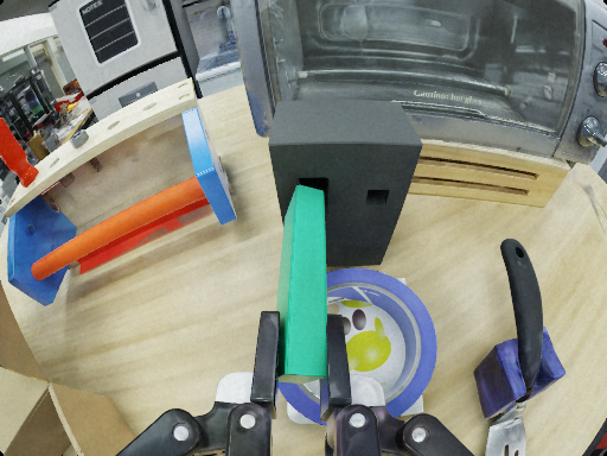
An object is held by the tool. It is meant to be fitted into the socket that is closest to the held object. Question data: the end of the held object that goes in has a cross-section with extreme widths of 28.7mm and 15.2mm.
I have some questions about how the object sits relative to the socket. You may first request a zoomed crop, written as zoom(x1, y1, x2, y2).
zoom(130, 90, 410, 370)
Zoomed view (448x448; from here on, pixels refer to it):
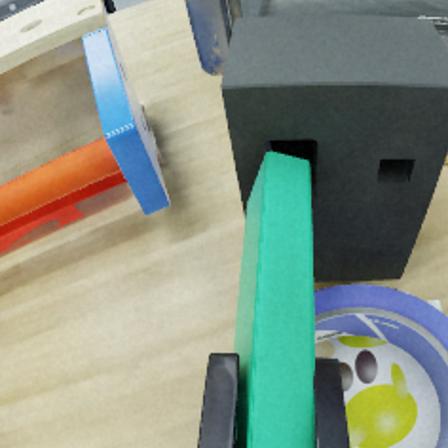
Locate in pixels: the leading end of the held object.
(276, 184)
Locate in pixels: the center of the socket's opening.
(291, 172)
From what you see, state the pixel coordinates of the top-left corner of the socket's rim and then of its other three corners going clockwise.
(263, 140), (317, 139), (316, 200), (269, 201)
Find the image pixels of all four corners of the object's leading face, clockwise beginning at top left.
(266, 149), (311, 160), (285, 214), (245, 206)
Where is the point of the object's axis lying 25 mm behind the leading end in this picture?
(274, 242)
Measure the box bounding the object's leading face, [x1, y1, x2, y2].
[245, 149, 311, 214]
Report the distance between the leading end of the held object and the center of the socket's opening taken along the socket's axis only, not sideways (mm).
5.5
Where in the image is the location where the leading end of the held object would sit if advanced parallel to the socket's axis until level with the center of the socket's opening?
(277, 173)
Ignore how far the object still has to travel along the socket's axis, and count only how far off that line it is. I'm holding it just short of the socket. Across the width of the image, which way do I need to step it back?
To the right.
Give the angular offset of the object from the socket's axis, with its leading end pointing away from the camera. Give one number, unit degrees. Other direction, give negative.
3
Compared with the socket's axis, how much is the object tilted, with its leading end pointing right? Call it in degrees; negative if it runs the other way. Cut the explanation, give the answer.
1
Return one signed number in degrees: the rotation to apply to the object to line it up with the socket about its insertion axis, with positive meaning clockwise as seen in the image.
-19
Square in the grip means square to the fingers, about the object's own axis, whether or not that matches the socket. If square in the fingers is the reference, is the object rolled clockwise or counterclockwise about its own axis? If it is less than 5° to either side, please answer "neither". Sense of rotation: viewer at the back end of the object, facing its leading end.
Clockwise
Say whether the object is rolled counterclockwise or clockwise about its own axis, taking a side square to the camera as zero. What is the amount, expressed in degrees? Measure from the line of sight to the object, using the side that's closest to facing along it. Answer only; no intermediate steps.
15° clockwise
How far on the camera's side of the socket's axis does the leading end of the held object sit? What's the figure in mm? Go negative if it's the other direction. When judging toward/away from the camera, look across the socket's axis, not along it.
-0.4
